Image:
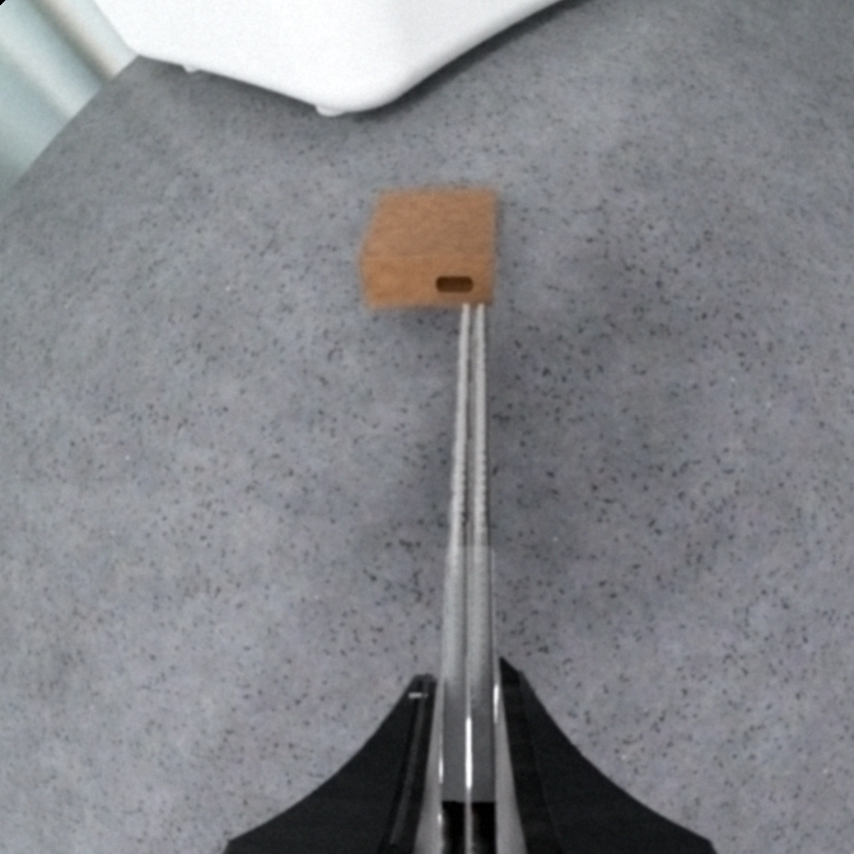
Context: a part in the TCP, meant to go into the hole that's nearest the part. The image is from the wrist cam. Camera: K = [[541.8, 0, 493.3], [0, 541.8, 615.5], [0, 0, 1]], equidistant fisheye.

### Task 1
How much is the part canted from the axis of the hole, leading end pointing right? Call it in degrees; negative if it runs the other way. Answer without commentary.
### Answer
-1

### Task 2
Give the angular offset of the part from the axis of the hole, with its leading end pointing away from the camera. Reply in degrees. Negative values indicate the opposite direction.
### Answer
-9

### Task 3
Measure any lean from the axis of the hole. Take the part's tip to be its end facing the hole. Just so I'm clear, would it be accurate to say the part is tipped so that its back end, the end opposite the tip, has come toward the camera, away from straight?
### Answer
No

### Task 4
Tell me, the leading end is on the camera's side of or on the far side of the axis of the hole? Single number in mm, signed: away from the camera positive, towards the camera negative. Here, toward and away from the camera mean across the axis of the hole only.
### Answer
-0.7
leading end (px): (474, 306)
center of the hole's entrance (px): (454, 284)
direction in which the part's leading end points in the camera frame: [0.00, -0.98, 0.18]
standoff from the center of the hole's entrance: 12.2 mm
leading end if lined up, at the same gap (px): (452, 307)
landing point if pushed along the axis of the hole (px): (475, 284)
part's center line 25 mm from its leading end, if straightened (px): (471, 362)
